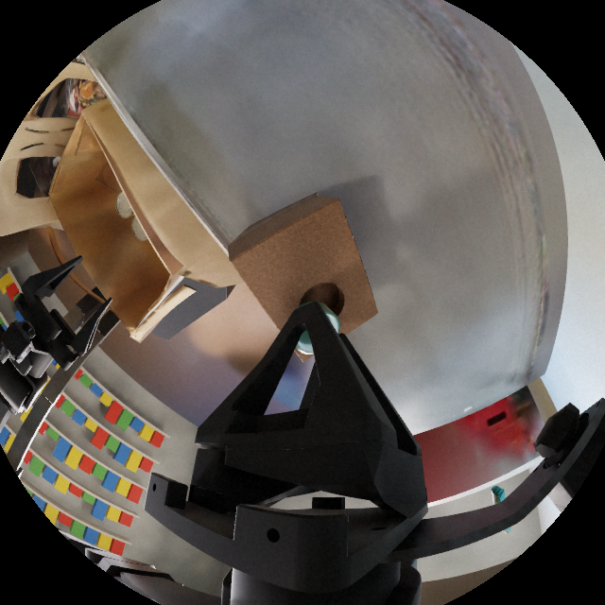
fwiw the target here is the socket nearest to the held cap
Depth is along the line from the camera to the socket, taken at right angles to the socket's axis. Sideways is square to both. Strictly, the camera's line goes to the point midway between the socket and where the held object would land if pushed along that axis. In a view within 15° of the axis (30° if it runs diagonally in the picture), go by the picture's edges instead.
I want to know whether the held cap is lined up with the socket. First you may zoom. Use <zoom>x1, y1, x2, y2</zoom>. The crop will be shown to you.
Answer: <zoom>230, 240, 390, 400</zoom>
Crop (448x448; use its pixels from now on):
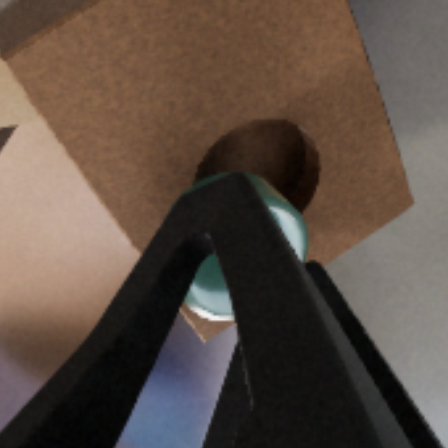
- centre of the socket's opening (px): (258, 183)
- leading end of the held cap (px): (222, 233)
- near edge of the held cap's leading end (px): (186, 189)
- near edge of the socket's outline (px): (223, 134)
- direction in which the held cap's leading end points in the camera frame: [-0.38, -0.41, 0.83]
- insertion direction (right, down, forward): [-0.33, -0.46, 0.83]
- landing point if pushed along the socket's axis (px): (214, 221)
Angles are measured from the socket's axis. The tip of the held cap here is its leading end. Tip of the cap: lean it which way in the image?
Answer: Right
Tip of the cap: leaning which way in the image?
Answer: Left
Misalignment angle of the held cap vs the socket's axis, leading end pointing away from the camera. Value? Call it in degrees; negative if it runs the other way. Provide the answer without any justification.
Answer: +0.7
